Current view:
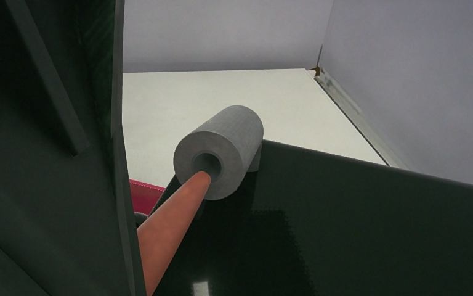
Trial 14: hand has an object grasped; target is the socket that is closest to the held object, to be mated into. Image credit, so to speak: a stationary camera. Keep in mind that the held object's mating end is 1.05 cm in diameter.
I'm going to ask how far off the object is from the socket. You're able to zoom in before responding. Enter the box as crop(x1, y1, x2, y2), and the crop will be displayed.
crop(140, 120, 250, 230)
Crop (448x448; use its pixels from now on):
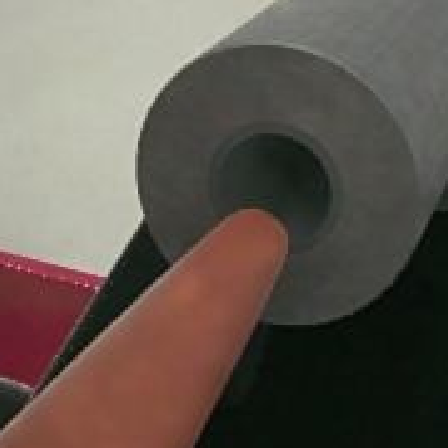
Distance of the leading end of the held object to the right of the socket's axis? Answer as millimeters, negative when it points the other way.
1
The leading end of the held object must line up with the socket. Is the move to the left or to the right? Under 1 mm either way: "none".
left
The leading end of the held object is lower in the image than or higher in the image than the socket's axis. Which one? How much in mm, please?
lower, 1 mm
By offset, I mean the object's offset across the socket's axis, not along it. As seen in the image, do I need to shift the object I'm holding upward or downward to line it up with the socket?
upward
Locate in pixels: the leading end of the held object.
(258, 236)
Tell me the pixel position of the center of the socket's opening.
(274, 189)
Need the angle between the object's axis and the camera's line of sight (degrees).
29.0°
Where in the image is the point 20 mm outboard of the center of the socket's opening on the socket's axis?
(201, 276)
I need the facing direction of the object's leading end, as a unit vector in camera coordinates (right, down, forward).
[0.20, -0.30, 0.93]
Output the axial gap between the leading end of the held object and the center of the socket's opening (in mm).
9 mm
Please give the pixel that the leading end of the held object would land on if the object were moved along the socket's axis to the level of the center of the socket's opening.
(289, 197)
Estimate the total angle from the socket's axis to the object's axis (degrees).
1.0°
